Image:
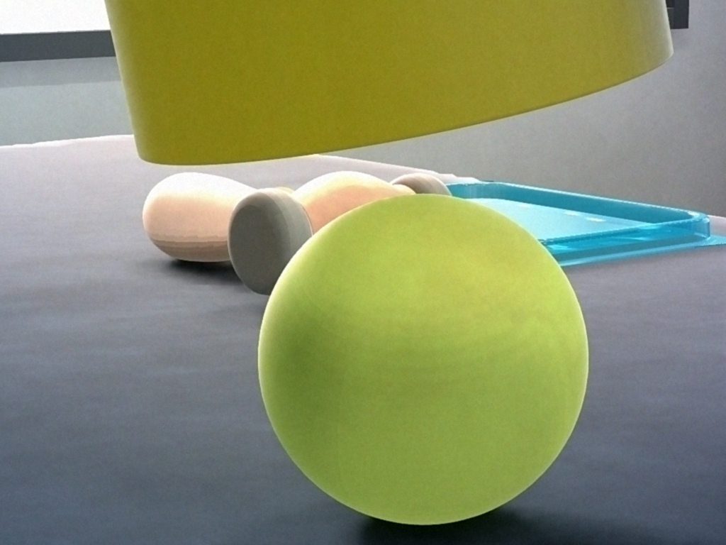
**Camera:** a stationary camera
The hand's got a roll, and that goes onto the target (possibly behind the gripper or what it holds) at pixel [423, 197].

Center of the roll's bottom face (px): (403, 103)
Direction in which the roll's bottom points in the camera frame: [0.19, 0.96, 0.19]
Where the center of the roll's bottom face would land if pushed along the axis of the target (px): (403, 201)
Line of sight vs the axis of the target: 82.2°
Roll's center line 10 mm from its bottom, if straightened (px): (403, 50)

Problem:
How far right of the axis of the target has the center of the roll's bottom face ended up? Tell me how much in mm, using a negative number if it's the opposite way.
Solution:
-4

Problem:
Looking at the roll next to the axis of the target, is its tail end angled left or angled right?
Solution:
Left

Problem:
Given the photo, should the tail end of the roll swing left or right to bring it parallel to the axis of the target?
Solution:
Right

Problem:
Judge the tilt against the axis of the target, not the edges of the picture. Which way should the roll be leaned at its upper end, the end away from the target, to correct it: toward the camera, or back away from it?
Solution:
Back away from it

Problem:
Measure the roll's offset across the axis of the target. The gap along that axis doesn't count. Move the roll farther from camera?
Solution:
Yes

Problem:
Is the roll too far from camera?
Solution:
No
